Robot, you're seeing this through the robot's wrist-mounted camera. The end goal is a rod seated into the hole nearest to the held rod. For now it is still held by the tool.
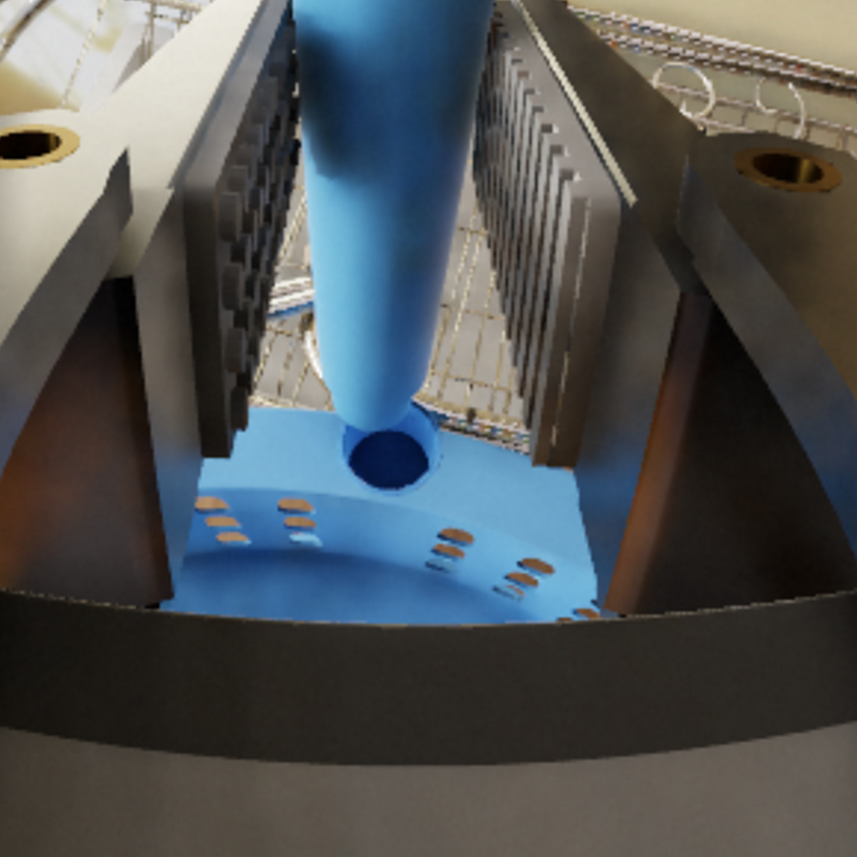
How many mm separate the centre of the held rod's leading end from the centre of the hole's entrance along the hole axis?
Hard to tell from nearly end-on: about 0 to 16 mm. A look from the side would help.

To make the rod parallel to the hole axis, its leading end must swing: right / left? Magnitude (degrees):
1.3° right

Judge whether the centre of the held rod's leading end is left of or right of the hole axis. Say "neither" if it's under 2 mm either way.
left

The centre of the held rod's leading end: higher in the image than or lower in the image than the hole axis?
higher

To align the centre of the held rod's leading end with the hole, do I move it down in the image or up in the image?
down
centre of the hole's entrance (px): (390, 445)
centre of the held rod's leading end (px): (372, 394)

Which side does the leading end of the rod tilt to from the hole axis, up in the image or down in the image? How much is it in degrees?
5.0° down

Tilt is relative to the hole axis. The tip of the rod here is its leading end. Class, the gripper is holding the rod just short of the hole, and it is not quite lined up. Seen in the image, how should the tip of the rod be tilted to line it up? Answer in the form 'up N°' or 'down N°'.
up 5.0°
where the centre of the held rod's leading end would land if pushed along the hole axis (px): (372, 398)
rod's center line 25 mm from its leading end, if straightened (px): (371, 359)
